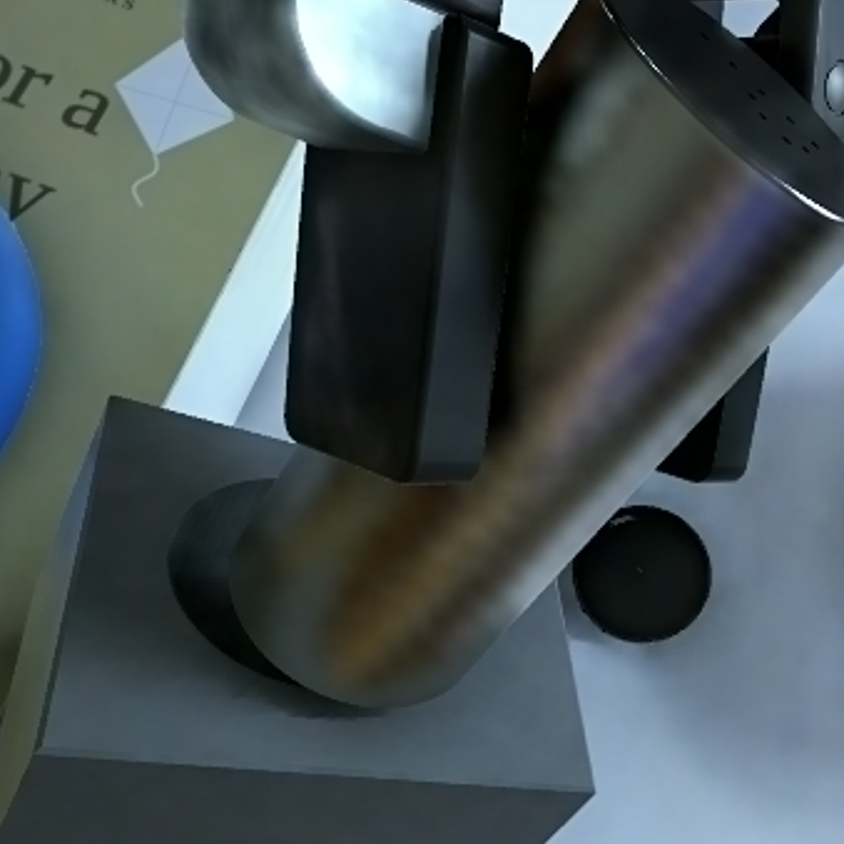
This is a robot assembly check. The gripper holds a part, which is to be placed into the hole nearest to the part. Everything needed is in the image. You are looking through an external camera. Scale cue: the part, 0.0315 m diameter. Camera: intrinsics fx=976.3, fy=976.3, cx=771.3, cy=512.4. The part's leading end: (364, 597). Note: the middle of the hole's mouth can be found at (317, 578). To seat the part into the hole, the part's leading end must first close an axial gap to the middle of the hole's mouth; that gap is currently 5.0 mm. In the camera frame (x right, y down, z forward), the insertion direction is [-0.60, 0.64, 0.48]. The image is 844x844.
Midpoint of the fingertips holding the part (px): (533, 464)
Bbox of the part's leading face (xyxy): [229, 498, 480, 708]
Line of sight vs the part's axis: 43°
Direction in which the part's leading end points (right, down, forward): [-0.64, 0.60, 0.48]
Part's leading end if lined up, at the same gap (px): (332, 554)
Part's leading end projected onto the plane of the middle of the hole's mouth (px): (349, 620)

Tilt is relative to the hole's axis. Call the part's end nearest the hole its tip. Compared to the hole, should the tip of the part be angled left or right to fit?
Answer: Right.

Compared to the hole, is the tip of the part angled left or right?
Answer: Left.

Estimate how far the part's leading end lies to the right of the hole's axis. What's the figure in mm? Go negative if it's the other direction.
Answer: 6.0

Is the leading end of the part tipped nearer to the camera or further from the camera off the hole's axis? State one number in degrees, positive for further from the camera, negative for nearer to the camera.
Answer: 1

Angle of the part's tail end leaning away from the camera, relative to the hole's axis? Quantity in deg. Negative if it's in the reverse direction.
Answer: -1

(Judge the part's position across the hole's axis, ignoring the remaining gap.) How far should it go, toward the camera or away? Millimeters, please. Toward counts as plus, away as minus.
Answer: -3.9 mm

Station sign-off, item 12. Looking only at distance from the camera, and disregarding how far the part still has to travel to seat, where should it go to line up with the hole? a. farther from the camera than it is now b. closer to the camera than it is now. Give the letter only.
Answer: a
